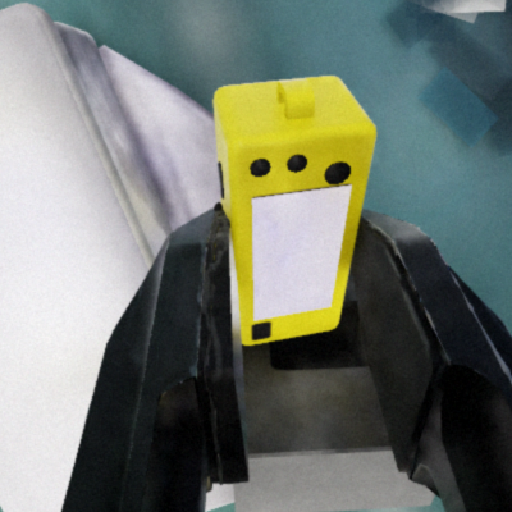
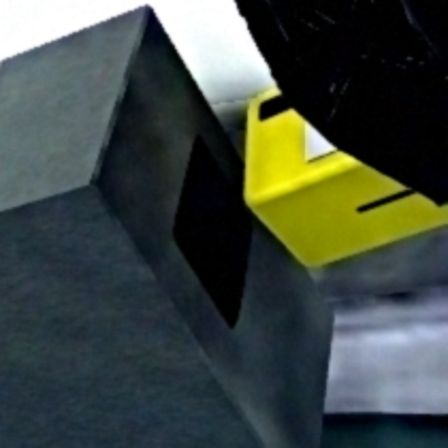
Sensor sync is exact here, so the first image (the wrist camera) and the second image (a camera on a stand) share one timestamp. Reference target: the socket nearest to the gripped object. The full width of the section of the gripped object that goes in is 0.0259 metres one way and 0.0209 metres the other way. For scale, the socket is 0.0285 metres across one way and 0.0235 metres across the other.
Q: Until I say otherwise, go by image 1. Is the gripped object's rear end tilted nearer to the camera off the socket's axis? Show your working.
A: If it were straight, the gripped object would be seen about 42° from end-on
It's seen about 36° from end-on
Its rear end leans 42 - 36 = 6° nearer to the camera, so its leading end points further from the camera
=> yes

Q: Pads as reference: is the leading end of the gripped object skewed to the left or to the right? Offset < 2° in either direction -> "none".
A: none

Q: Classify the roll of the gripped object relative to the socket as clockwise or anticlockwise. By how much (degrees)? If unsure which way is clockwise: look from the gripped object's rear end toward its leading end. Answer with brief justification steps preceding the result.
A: Across its leading end, its midline runs from (234, 316) to (326, 300)
Matched to the socket, that would run from (233, 310) to (328, 305)
So it's rolled about 9° anticlockwise
=> 9° anticlockwise

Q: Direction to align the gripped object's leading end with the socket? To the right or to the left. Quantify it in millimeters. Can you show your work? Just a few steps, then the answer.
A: Leading end at (280, 308), socket at (319, 331)
Gap along the axis ≈ 8.4 mm
Pushed straight in, it lands at (280, 328)
Its miss has a component of 39.8 px to the left
Scale that way ≈ 3.64 px/mm
Offset = 39.8 / 3.64 = 10.9 mm
=> 10.9 mm right
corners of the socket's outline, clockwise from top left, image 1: (265, 302), (360, 298), (382, 366), (271, 371)
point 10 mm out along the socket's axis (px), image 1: (322, 306)
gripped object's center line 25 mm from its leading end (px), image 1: (284, 243)
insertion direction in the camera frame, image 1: [0.00, 0.81, 0.59]
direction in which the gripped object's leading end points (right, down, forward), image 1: [0.00, 0.73, 0.68]
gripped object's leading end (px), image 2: (274, 185)
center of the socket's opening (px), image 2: (215, 230)
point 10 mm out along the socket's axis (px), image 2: (272, 215)
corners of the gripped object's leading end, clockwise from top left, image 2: (244, 99), (305, 167), (305, 274), (239, 204)
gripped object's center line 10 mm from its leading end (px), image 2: (329, 163)
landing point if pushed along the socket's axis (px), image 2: (228, 197)

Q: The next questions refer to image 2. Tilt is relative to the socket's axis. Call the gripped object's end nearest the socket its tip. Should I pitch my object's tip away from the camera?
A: No.
